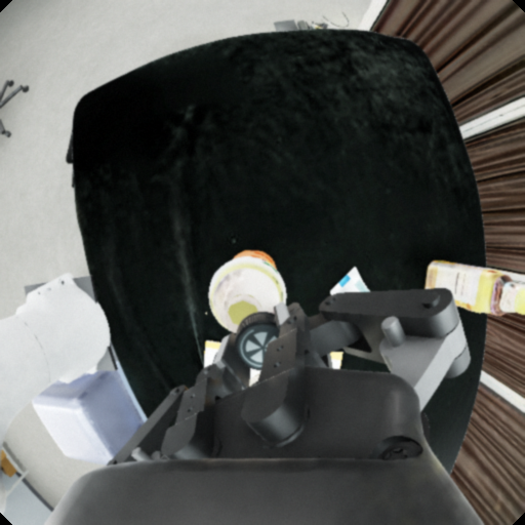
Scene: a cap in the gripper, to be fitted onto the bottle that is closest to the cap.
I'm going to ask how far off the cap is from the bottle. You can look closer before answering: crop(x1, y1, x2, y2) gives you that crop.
crop(190, 250, 320, 380)
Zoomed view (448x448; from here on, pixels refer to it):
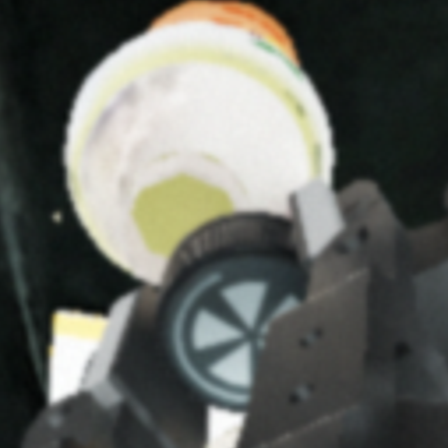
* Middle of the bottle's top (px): (183, 232)
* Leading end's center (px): (249, 294)
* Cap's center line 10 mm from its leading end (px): (251, 319)
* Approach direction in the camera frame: [-0.01, -0.10, 0.99]
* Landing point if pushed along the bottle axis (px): (249, 272)
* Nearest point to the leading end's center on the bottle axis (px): (179, 252)
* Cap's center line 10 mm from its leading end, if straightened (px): (250, 317)
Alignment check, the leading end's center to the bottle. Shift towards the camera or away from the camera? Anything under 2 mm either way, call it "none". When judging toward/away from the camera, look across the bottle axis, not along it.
Towards
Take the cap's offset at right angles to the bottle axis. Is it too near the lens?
No
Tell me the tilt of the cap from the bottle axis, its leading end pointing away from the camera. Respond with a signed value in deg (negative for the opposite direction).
-2
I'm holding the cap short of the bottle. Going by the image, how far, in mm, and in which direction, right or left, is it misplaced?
12.8 mm, right
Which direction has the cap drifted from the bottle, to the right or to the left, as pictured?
It has drifted to the right.
